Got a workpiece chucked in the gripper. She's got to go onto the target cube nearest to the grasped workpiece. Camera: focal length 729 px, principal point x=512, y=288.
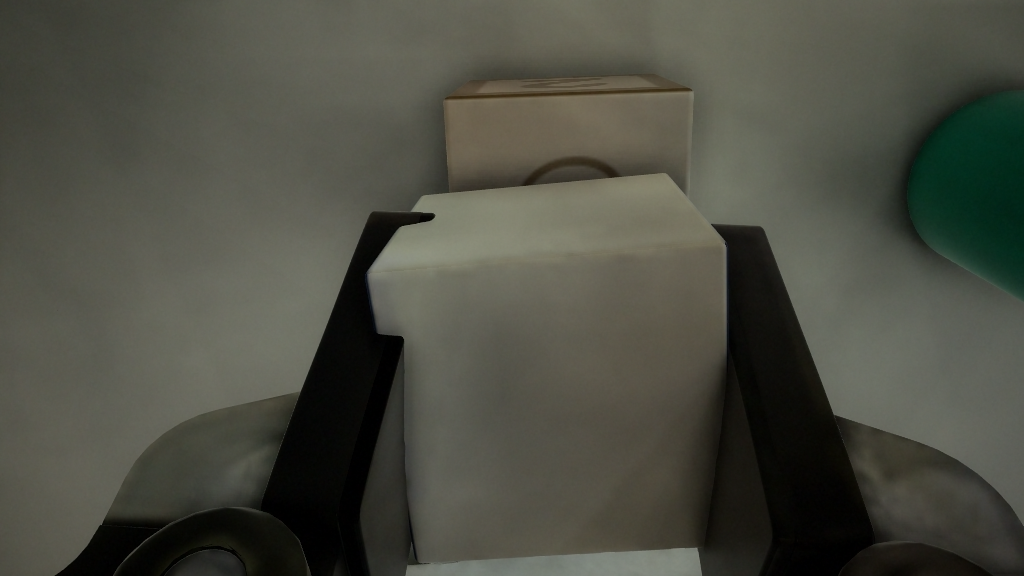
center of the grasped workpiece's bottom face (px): x=552, y=299
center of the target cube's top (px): x=569, y=215
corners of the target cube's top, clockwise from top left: x=440, y=96, x=696, y=86, x=685, y=324, x=456, y=329
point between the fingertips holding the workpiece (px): x=558, y=288
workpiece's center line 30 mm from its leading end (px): x=557, y=418
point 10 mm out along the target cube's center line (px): x=572, y=237
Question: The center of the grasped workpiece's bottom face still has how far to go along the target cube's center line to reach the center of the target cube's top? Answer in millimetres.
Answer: Hard to tell from nearly end-on: about 0 to 10 mm. A side view would help.
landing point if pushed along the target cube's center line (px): x=552, y=291
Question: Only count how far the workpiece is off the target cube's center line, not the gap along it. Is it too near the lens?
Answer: No
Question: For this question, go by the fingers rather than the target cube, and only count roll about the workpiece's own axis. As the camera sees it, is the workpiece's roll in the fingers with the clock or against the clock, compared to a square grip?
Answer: against the clock
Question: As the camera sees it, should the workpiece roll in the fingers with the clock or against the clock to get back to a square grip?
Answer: with the clock
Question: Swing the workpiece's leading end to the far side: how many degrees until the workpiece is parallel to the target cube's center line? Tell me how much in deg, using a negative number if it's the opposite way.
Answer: 0
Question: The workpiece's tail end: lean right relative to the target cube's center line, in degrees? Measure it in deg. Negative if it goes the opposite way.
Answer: 0
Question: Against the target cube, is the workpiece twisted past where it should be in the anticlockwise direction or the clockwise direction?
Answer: anticlockwise
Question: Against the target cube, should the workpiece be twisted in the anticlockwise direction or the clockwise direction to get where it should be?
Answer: clockwise
